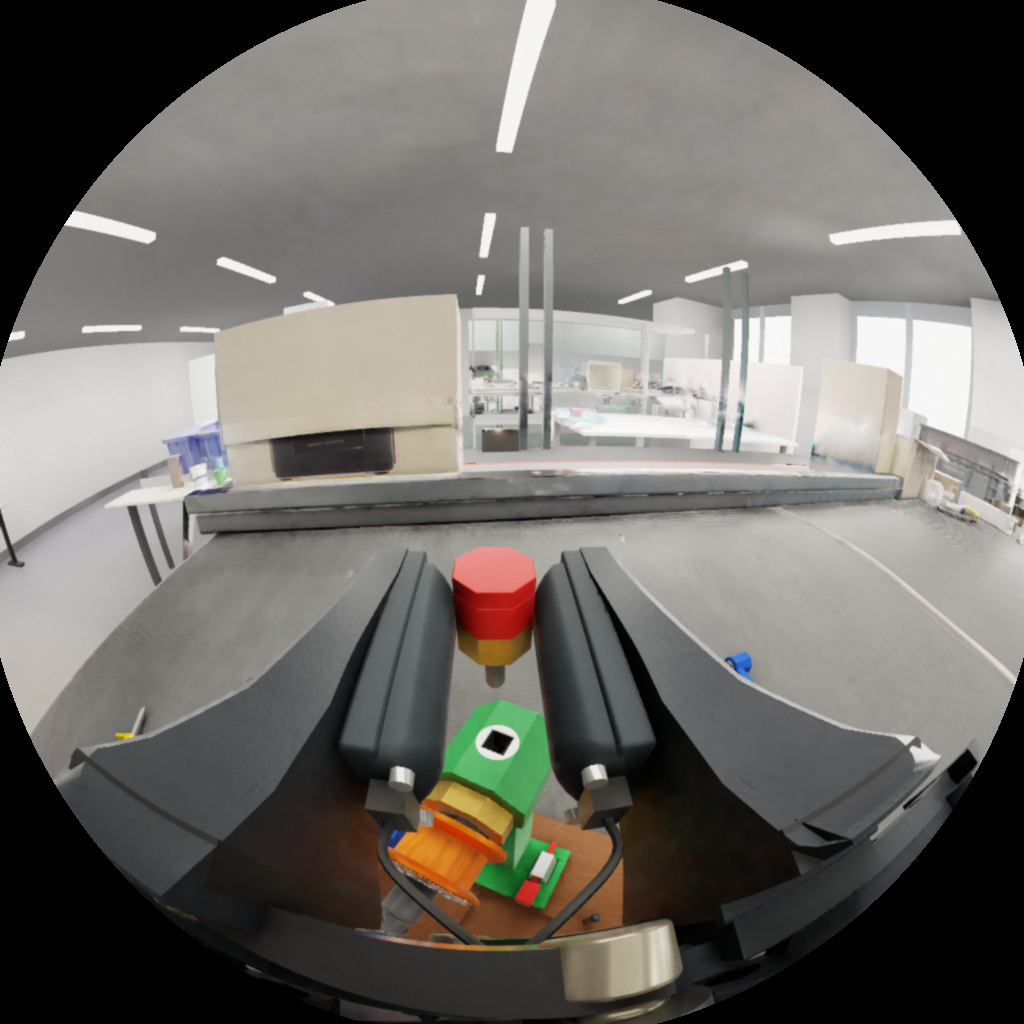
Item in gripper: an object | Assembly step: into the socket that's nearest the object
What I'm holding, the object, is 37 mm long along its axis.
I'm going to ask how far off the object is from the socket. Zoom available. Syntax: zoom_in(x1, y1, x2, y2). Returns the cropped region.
zoom_in(390, 580, 590, 780)
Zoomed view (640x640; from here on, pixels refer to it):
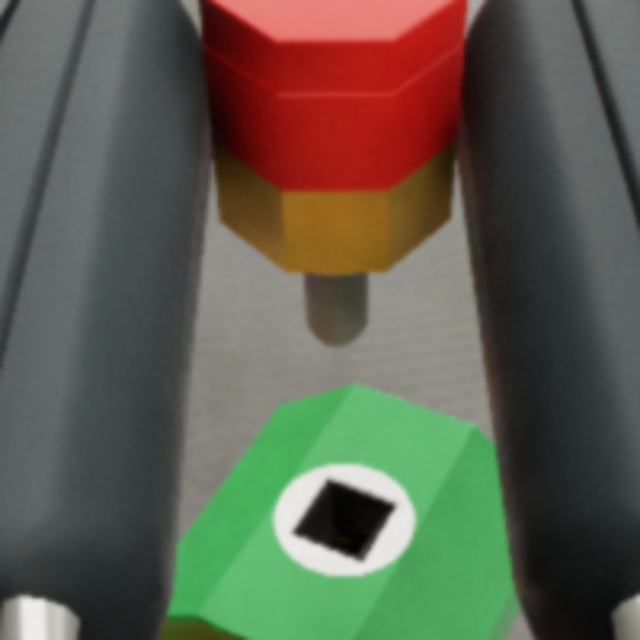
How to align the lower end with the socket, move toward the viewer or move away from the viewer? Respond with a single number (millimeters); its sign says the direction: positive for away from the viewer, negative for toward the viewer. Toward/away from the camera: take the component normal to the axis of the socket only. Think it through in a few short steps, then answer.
Lower end at (336, 331), socket at (344, 518)
Gap along the axis ≈ 24.6 mm
Pushed straight in, it lands at (343, 493)
Its miss has a component of 24.6 px away from the viewer
Scale that way ≈ 8.47 px/mm
Offset = 24.6 / 8.47 = 2.9 mm
Answer: -2.9
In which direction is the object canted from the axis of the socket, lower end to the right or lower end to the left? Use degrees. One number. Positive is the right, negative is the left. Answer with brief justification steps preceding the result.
Lower end at (336, 331)
30 mm back along its center line: (333, 48)
If it were straight, that would be at (326, 31)
The difference has a component of 5.9 px to the right
At about 15.34 px/mm, that's 5.9 / 15.34 = 0.4 mm
Its top leans asin(0.4 / 30) = 1° that way, so its lower end points to the left
Answer: -1
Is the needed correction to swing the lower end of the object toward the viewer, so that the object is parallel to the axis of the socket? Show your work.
Lower end at (336, 331)
30 mm back along its center line: (333, 48)
If it were straight, that would be at (326, 31)
The difference has a component of 16.7 px toward the viewer
At about 8.66 px/mm, that's 16.7 / 8.66 = 1.9 mm
Its top leans asin(1.9 / 30) = 4° that way, so its lower end points away from the viewer
Answer: Yes
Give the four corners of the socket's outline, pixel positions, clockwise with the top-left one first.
(329, 480), (392, 505), (360, 557), (295, 531)
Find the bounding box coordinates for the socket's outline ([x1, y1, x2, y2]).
[295, 480, 392, 557]
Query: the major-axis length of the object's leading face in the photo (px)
57
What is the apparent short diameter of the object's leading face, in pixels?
44
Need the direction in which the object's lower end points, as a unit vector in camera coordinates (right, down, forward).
[-0.02, 0.90, 0.43]
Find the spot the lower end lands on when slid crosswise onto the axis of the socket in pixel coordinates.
(337, 358)
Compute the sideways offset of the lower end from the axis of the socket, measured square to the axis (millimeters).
2.9
